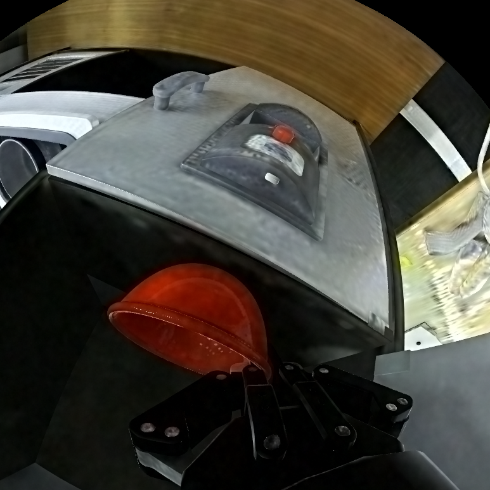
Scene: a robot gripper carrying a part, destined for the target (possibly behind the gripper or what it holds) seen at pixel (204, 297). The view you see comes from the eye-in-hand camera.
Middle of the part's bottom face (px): [212, 288]
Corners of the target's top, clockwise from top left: [47, 178], [393, 342], [295, 369], [86, 273]
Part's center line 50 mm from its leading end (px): [185, 351]
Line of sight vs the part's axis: 61°
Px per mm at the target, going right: 1.2
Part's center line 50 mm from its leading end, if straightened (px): [184, 351]
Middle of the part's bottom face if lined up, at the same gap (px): [202, 302]
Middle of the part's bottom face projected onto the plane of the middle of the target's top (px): [214, 283]

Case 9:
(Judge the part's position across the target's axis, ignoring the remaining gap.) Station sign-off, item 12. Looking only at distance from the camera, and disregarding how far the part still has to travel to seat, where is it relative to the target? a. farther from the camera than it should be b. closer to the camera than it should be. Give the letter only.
b

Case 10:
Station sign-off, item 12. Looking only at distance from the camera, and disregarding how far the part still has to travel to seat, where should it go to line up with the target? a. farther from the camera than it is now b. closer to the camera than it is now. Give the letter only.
a

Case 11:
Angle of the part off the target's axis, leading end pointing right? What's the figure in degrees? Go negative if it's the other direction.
-1

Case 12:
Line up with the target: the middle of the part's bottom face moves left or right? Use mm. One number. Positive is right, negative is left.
-2.2

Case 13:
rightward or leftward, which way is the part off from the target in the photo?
rightward
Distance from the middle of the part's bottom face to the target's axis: 28.9 mm
